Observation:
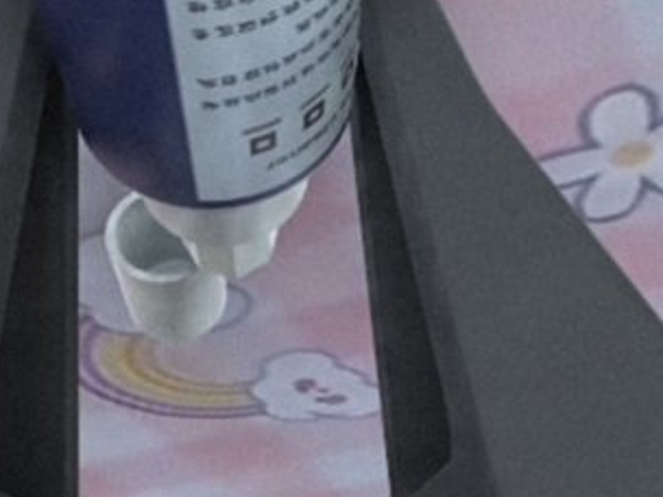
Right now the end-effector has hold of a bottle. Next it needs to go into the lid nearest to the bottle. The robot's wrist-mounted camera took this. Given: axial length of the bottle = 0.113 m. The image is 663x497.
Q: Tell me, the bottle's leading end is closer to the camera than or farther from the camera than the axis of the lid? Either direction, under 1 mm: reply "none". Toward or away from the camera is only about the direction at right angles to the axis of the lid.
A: closer
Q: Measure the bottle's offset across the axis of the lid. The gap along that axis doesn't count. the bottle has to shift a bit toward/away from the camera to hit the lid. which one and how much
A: away, 9 mm
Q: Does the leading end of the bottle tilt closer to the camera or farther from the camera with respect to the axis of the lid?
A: farther
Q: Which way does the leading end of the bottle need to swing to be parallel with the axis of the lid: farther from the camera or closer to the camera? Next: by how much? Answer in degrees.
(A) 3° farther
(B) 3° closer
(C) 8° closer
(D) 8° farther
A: C
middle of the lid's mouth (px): (164,231)
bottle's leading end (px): (230,234)
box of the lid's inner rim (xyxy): [115, 190, 213, 273]
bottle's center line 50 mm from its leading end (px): (209,47)
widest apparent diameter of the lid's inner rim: 99 px
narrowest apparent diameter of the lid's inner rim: 82 px
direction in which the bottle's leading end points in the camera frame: [0.03, 0.43, 0.90]
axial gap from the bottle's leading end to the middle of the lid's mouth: 11 mm
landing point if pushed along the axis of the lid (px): (234,271)
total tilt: 8°
